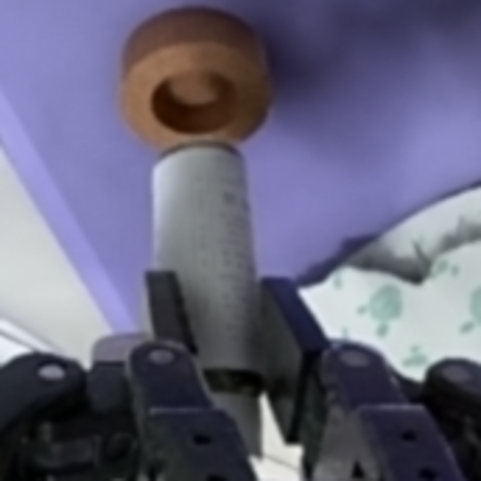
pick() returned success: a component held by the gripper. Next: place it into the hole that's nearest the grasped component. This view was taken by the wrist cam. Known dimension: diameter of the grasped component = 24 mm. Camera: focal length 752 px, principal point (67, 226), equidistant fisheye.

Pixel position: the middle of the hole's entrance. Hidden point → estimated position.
(195, 103)
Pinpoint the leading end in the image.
(199, 162)
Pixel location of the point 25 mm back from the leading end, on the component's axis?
(205, 250)
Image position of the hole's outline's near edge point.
(193, 68)
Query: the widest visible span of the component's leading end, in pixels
92
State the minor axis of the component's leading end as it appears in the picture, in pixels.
51
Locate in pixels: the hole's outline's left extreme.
(150, 106)
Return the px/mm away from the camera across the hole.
2.6
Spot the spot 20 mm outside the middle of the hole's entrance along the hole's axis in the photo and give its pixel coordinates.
(198, 156)
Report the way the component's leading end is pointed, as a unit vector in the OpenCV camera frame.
[0.03, -0.88, 0.48]
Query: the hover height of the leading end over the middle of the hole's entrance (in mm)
24.1
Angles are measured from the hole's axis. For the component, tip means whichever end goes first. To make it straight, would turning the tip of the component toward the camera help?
No
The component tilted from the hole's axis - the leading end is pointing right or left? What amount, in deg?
1° left
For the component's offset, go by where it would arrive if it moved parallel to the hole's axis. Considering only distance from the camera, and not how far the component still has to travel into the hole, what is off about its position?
It is too close to the camera
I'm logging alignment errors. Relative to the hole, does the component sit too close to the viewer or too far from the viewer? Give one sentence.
It sits too close to the viewer.
